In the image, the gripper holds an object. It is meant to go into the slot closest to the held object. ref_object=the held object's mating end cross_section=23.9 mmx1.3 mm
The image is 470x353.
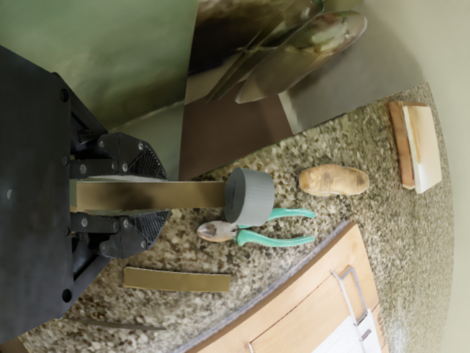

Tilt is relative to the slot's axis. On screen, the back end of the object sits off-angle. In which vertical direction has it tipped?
Down
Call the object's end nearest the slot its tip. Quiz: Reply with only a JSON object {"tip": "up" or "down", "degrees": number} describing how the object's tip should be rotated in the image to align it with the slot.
{"tip": "down", "degrees": 9.1}
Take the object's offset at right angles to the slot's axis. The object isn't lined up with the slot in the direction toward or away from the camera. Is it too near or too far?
Too far
